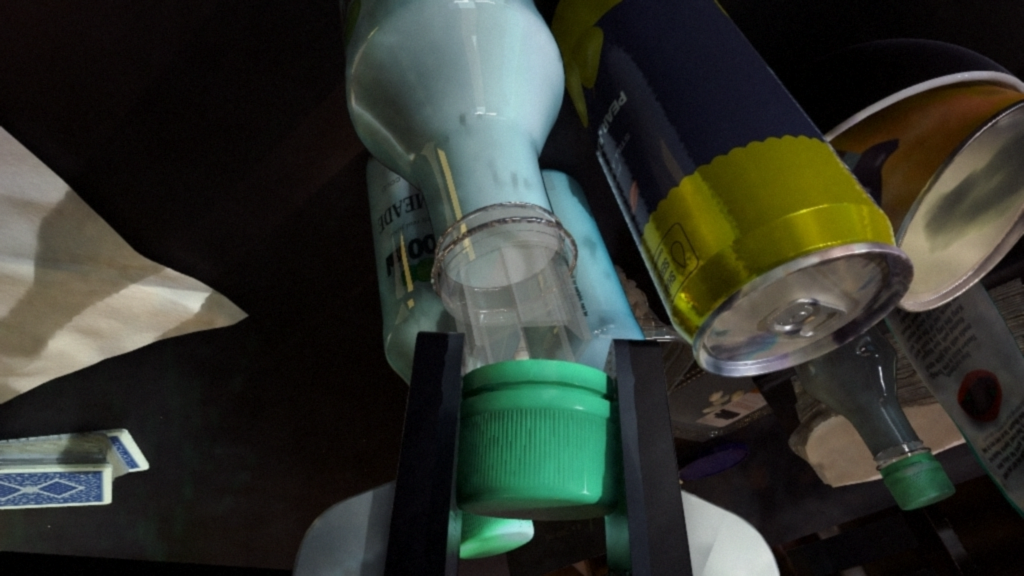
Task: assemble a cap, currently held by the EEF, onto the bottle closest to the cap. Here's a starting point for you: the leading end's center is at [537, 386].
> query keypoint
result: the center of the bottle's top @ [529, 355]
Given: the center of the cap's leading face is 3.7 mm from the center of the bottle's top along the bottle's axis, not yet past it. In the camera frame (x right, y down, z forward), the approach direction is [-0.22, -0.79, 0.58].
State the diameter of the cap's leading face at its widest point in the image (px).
155 px
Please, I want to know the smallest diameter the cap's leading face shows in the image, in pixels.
50 px
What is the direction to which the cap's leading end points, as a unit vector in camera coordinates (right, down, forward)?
[0.03, -0.89, 0.46]
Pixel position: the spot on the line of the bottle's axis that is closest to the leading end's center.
[534, 376]
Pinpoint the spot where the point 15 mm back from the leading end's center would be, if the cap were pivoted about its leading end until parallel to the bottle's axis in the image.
[561, 476]
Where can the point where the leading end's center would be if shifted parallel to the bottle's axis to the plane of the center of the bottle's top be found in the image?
[531, 366]
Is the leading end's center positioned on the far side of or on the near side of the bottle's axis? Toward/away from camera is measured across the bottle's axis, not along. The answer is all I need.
far side
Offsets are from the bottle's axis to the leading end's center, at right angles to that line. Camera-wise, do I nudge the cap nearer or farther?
nearer
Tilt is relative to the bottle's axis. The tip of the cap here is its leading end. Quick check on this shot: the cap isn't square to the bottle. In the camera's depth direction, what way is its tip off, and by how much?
Toward the camera, 7°
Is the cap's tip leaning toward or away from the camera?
It's leaning toward the camera.
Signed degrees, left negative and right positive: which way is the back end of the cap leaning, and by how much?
-15°
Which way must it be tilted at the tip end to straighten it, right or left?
left
